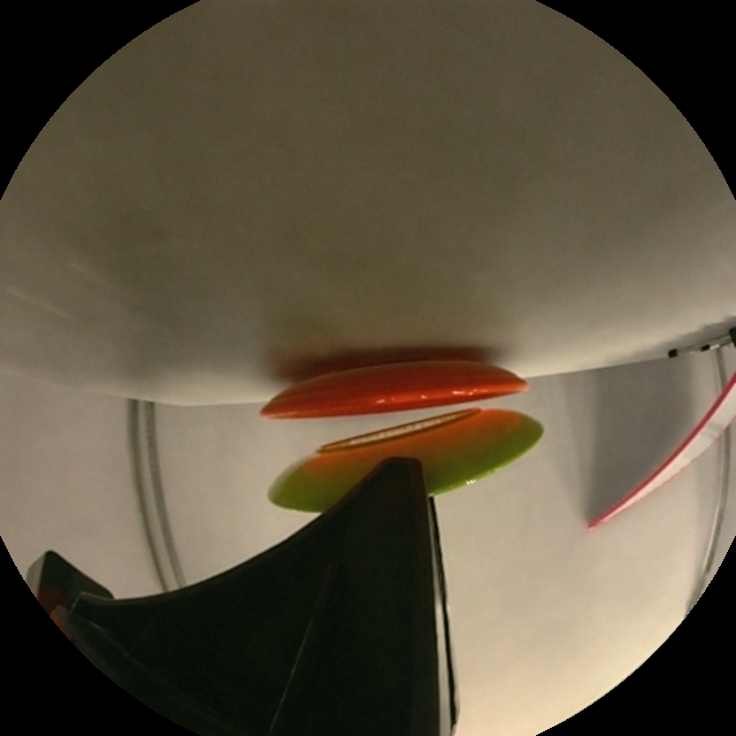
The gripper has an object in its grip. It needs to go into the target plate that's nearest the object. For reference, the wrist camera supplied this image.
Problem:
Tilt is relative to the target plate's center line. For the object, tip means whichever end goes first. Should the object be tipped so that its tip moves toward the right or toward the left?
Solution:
Its tip should move toward the right.
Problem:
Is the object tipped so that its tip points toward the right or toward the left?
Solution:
Its tip points toward the left.
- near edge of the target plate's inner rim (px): [394, 402]
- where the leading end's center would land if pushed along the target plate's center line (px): [395, 409]
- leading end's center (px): [397, 428]
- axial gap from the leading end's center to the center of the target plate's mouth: 10.8 mm
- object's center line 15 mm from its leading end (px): [403, 454]
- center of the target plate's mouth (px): [395, 409]
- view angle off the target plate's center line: 88 degrees
